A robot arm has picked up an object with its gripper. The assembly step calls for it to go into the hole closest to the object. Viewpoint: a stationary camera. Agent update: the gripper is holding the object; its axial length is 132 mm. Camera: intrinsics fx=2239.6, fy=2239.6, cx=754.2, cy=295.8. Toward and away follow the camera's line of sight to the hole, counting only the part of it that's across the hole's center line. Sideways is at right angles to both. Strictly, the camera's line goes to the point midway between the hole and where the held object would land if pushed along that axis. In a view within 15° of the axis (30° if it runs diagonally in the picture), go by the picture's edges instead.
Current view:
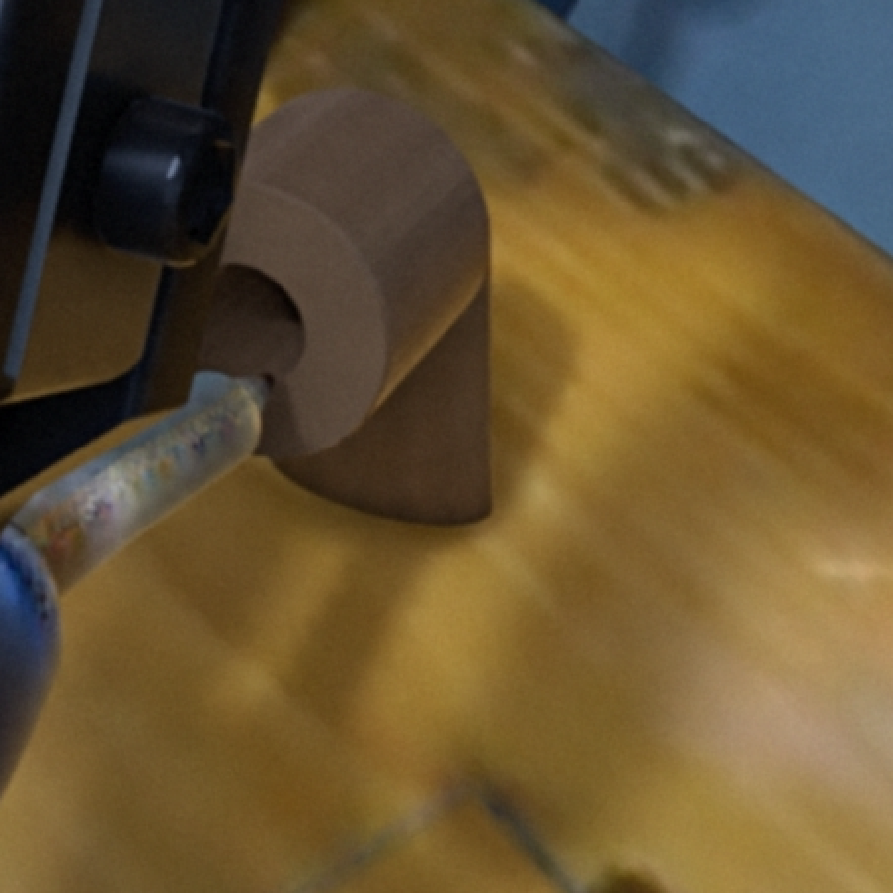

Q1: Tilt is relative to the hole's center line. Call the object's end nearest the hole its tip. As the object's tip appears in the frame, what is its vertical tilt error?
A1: Tip tilted down
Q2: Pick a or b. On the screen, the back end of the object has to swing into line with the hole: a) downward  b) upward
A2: a
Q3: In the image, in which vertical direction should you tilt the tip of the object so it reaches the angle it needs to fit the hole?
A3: Up
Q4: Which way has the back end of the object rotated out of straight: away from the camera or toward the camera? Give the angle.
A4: Toward the camera, 7°
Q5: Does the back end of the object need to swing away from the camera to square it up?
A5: Yes
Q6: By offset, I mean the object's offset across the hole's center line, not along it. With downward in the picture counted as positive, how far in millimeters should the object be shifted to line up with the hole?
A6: -4 mm
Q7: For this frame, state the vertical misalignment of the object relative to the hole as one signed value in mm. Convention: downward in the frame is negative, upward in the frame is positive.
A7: -4 mm
